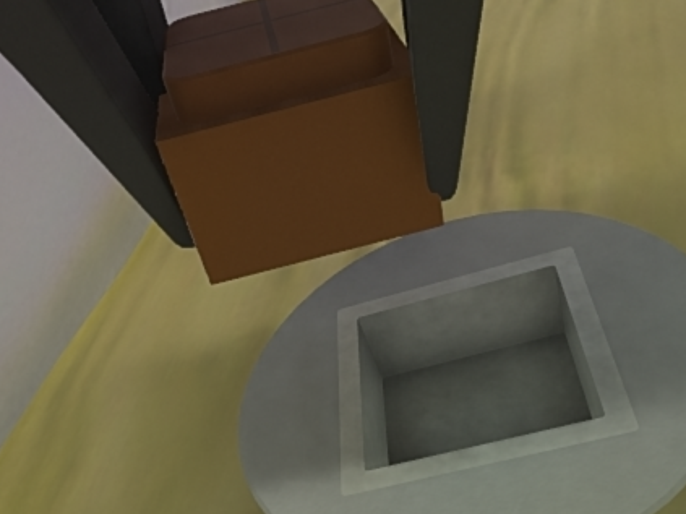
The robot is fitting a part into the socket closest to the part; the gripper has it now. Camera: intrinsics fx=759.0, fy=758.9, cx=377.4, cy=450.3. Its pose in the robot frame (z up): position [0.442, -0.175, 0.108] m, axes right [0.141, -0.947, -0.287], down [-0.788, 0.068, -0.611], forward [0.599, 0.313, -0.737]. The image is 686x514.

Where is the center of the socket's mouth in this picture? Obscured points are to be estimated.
(466, 361)
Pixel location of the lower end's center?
(313, 202)
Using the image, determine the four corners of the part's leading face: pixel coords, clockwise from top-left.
(206, 184), (397, 135), (445, 225), (210, 285)
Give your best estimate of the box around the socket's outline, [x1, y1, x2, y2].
[356, 264, 605, 471]
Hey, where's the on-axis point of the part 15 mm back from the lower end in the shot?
(287, 97)
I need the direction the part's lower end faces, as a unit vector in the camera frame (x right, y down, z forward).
[0.18, 0.70, 0.69]
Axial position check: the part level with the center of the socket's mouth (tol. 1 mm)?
no
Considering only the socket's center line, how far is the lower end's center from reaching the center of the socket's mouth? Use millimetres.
21.0 mm
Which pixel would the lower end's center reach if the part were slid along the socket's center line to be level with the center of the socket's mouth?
(357, 309)
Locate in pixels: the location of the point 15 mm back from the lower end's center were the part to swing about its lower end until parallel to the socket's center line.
(273, 105)
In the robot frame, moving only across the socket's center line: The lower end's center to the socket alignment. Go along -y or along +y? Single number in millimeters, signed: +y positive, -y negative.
-19.4
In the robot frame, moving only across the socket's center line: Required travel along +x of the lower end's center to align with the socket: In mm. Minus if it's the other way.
-14.7
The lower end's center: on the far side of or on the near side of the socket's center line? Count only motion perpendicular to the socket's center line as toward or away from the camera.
far side
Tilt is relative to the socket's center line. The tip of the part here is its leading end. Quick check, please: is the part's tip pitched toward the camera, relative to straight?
Yes
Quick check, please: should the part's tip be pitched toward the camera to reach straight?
No
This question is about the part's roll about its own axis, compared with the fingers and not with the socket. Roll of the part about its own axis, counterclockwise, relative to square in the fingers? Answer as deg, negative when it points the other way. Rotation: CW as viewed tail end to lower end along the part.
9
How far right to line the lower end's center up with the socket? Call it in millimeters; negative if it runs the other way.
13.2
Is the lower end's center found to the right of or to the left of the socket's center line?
left
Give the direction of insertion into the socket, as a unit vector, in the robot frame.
[0.00, 0.00, -1.00]
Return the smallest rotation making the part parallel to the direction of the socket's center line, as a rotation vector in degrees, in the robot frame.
[-6, -6, 0]
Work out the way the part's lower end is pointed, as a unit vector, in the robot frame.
[-0.11, 0.10, -0.99]
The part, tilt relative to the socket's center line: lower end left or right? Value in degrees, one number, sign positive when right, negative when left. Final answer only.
-7
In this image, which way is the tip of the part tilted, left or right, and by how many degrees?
Left, 7 degrees
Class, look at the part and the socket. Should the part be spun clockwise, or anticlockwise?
clockwise
